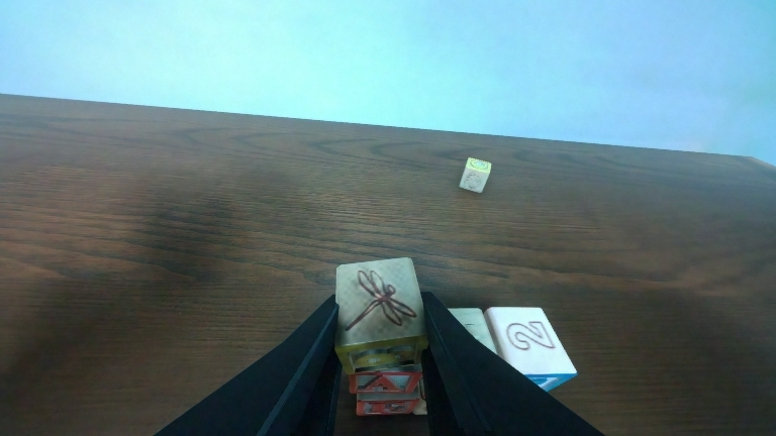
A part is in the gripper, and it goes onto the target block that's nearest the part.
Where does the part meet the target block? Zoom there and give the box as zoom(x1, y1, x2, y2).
zoom(280, 270, 440, 430)
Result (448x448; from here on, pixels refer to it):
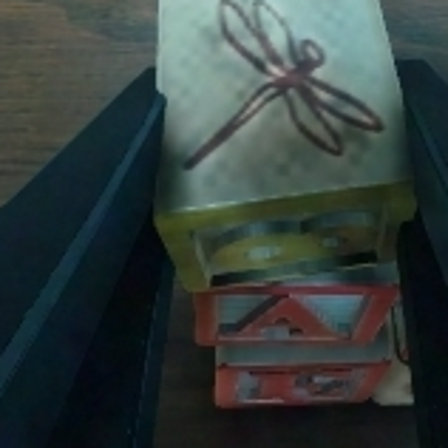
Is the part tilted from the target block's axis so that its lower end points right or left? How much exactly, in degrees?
right, 5.6°
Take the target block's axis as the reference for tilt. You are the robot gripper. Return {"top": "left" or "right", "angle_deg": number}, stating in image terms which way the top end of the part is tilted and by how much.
{"top": "left", "angle_deg": 5.6}
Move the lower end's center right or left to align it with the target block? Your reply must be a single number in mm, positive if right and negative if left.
2.3
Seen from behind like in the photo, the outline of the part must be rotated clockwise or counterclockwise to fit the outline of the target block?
clockwise
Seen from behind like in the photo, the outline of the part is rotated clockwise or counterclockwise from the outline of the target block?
counterclockwise
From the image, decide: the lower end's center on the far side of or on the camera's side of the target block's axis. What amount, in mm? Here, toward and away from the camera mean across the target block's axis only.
camera's side, 0.5 mm
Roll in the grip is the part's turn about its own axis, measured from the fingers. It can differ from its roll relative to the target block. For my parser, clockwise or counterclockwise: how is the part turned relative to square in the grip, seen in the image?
counterclockwise
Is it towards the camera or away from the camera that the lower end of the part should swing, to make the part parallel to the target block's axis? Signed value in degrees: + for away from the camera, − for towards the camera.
-3.9
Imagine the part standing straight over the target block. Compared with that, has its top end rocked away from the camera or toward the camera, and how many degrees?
Toward the camera, 3.9 degrees.
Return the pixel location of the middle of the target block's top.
[297, 177]
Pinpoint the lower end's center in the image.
[284, 167]
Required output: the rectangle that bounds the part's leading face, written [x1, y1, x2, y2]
[186, 66, 401, 295]
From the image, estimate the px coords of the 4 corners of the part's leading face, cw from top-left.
[186, 89], [360, 66], [401, 262], [188, 295]
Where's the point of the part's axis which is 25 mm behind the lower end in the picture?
[278, 89]
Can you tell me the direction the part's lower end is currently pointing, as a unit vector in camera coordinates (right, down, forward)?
[0.01, 0.72, 0.69]
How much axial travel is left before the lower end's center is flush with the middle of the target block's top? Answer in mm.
3.2 mm
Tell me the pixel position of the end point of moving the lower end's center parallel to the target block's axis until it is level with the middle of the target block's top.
[282, 177]
